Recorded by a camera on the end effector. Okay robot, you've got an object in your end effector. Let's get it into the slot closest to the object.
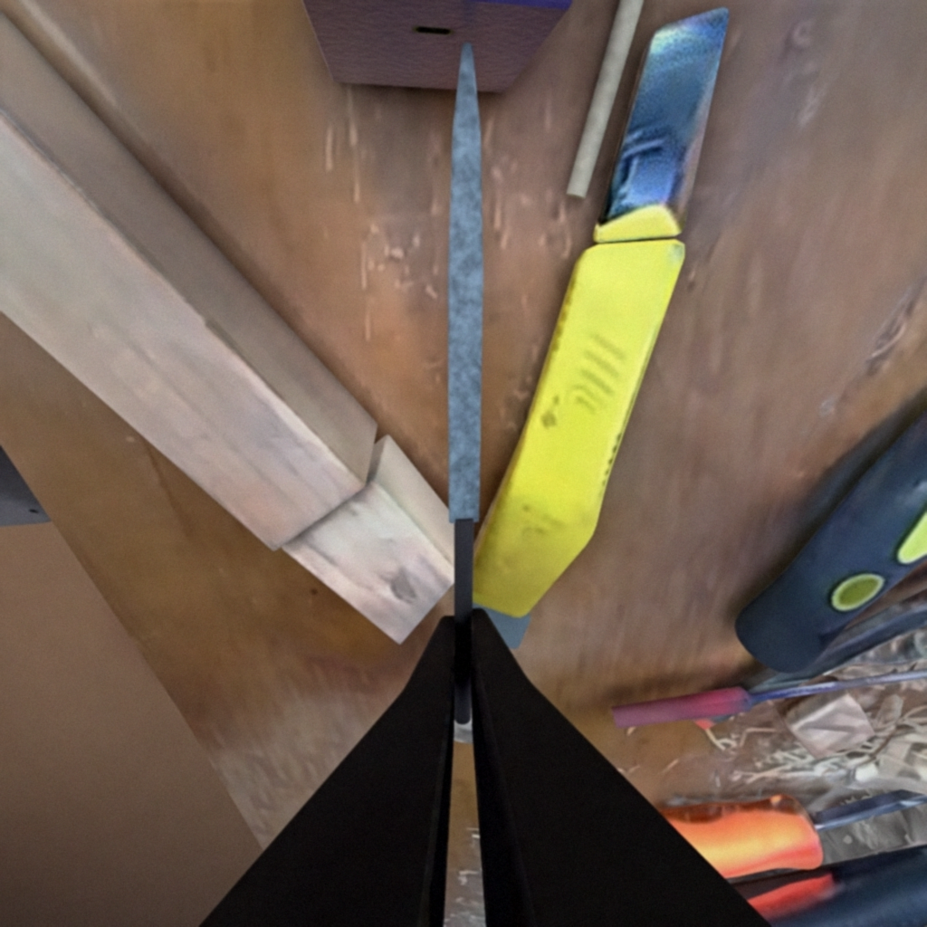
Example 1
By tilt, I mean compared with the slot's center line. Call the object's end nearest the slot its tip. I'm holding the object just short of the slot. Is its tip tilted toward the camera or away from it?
Away from the camera.
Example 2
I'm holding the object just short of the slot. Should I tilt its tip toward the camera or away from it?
Toward the camera.
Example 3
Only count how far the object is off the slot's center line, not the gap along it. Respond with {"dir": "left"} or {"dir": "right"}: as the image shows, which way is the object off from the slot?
{"dir": "right"}
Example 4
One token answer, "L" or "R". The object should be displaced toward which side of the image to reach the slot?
L
